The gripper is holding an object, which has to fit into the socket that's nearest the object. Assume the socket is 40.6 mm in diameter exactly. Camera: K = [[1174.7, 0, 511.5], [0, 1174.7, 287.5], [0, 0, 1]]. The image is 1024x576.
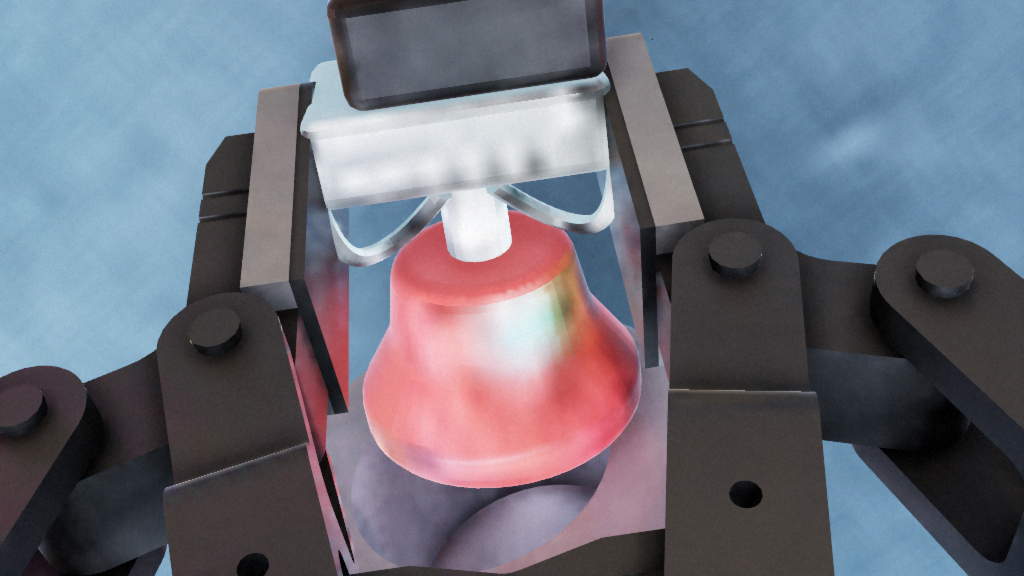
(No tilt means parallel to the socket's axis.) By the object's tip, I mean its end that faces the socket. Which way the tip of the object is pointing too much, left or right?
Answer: It points too much to the left.
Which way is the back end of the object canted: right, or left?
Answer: It's canted right.
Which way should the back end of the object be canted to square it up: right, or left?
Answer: It should be canted left.
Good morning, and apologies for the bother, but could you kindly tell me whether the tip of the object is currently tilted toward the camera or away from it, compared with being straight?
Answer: Toward
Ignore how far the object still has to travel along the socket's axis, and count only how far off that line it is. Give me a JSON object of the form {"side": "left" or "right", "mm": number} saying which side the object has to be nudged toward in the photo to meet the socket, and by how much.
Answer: {"side": "left", "mm": 7.1}
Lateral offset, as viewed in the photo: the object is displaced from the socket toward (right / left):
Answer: Right
